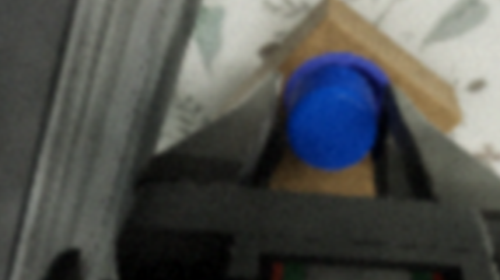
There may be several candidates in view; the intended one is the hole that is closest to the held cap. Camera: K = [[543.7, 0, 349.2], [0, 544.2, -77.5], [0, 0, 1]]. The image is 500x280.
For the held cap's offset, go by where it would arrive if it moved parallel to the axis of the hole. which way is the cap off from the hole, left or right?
left

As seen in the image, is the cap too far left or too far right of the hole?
Too far left
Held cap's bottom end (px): x=331, y=104
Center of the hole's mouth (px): x=338, y=100
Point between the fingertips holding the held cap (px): x=332, y=99
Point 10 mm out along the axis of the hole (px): x=338, y=119
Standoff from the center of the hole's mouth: 3 mm
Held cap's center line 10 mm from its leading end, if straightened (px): x=330, y=122
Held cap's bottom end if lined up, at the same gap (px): x=338, y=105
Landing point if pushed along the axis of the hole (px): x=332, y=99
